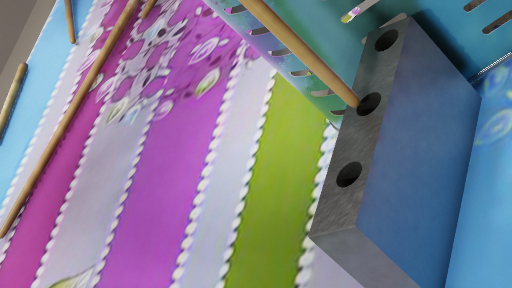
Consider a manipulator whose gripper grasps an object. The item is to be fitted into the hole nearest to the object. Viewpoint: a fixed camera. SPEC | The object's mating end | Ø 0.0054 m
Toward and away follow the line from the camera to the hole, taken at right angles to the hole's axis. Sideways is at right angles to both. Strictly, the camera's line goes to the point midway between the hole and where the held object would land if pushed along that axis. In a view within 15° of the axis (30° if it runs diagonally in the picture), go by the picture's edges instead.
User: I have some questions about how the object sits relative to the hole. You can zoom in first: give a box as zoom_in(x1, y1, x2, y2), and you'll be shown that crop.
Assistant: zoom_in(300, 40, 400, 140)
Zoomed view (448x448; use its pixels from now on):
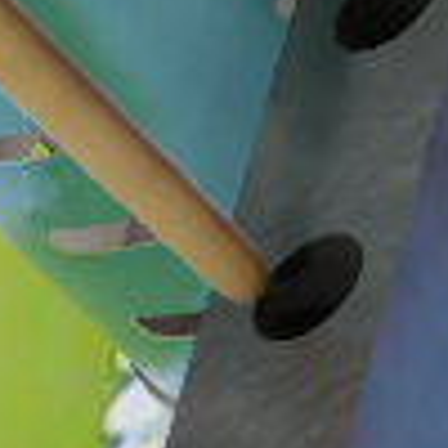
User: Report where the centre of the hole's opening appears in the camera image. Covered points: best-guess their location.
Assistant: [307, 287]
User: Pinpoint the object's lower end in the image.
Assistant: [258, 290]
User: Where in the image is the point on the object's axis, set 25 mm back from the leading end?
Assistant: [51, 85]
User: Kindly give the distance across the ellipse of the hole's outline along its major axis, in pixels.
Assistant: 137 px
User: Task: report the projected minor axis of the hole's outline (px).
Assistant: 73 px
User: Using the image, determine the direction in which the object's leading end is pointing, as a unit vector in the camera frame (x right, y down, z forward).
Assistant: [0.66, 0.60, 0.44]
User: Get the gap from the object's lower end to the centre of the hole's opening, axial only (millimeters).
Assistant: 2.1 mm
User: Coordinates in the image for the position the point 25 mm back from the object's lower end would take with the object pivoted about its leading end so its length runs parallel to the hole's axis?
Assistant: [60, 86]
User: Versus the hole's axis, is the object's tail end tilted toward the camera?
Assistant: No
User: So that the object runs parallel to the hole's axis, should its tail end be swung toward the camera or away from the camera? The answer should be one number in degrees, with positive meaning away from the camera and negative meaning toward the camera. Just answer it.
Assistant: -3
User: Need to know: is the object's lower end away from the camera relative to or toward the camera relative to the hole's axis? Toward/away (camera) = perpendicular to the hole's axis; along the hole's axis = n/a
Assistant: Away
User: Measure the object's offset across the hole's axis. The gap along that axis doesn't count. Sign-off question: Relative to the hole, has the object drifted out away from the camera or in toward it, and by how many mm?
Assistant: Out away from the camera, 1.3 mm
